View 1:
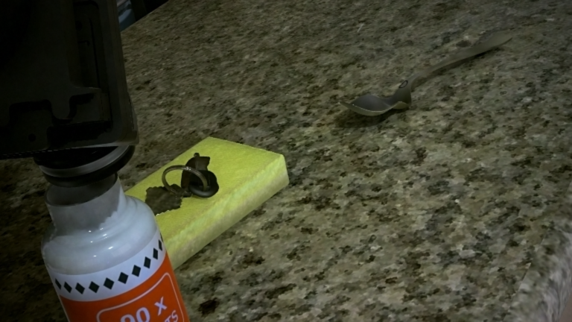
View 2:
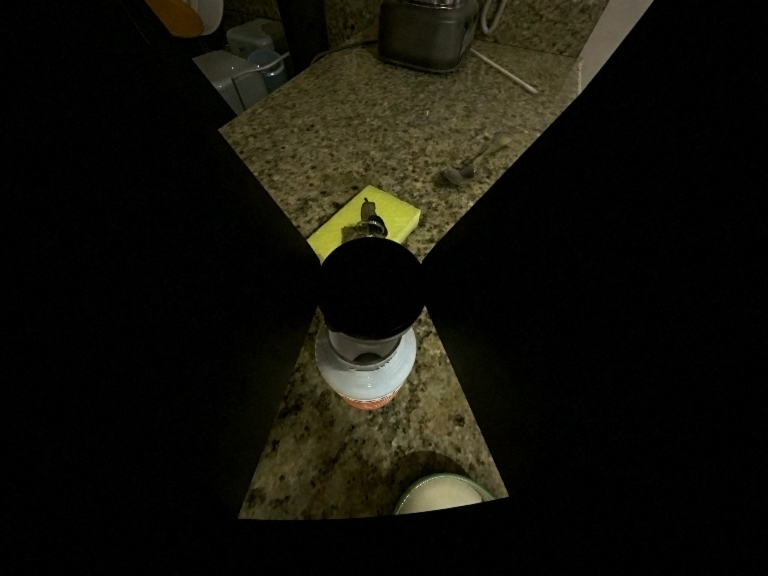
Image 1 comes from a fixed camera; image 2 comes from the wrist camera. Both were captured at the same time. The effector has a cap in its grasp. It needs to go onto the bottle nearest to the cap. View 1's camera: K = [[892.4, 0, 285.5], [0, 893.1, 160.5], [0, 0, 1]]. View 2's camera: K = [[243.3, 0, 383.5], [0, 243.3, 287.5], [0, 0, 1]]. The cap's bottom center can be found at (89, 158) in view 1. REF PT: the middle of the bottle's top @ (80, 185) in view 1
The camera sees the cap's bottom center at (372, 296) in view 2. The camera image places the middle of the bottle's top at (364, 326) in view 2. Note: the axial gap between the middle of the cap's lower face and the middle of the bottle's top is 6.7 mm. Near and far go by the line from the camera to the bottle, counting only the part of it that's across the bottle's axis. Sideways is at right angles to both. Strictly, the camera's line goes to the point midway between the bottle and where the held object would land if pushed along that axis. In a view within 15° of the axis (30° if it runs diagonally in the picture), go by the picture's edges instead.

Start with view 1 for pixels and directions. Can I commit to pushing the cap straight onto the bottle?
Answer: No. Tilt the cap's top 2 degrees right and 6 degrees to the far side, pivoting on its bottom. Move the cap 7.2 mm left and 8.0 mm to the near side. Then push it straight on.
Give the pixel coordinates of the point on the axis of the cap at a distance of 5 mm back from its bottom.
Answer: (85, 149)
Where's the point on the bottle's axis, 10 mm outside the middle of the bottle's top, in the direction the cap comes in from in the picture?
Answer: (73, 165)
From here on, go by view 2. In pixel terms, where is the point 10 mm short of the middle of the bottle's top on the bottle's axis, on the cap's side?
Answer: (363, 316)
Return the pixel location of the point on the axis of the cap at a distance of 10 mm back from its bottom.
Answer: (372, 286)
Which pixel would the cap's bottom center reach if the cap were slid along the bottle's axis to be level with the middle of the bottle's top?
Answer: (372, 303)
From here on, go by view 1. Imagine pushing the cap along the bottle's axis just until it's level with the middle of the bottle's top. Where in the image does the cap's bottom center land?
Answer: (94, 172)
